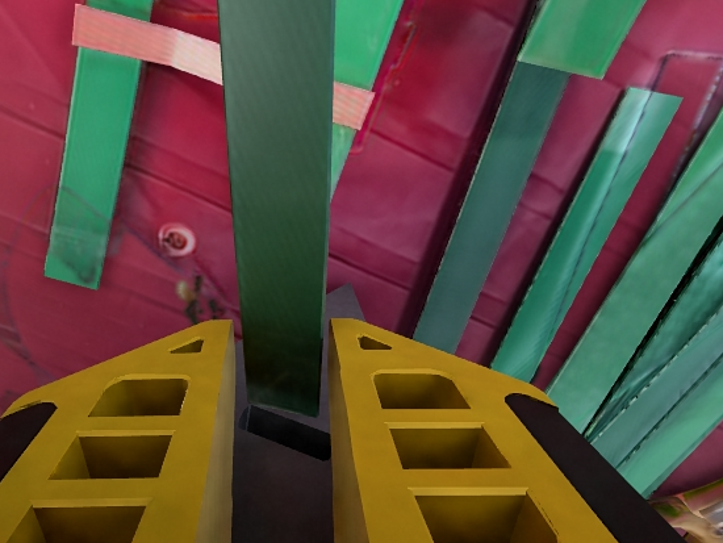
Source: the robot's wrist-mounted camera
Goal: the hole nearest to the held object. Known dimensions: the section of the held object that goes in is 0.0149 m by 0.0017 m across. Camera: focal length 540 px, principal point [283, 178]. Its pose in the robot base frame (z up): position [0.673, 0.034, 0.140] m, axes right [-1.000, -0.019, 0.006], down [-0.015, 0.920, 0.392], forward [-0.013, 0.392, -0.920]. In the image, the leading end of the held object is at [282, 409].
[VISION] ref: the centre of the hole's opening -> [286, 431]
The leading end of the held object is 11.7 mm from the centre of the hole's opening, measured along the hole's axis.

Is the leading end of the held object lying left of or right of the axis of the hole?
left
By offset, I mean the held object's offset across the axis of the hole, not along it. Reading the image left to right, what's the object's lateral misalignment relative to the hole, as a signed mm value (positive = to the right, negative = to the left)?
-1.6 mm
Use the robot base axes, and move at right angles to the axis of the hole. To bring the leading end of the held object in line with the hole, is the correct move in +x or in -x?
-x
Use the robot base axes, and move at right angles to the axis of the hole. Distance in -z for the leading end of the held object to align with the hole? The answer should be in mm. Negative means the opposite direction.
+5.5
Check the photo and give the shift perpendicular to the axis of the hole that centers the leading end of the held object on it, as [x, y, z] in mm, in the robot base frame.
[-2.5, 0.3, -5.5]
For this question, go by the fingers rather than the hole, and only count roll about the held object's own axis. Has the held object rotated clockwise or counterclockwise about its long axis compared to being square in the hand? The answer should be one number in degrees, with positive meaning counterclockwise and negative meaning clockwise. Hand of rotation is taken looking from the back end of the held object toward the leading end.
-20
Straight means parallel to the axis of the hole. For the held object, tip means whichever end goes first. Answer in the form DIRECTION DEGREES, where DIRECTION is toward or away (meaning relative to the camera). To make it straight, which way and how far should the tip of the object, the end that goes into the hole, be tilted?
toward 8
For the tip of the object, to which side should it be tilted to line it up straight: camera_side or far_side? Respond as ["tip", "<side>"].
["tip", "camera_side"]
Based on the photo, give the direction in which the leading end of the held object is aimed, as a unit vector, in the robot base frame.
[-0.06, 0.99, -0.12]
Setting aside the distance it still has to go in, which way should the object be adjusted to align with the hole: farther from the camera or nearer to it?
Farther
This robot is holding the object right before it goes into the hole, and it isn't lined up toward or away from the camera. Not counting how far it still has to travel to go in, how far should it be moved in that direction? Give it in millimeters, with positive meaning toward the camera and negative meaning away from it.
-5.8 mm
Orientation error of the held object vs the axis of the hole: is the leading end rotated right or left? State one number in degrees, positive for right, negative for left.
+9
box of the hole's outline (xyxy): [238, 404, 334, 460]
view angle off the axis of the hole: 43°
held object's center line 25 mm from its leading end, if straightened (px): [303, 298]
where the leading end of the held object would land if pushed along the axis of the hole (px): [274, 453]
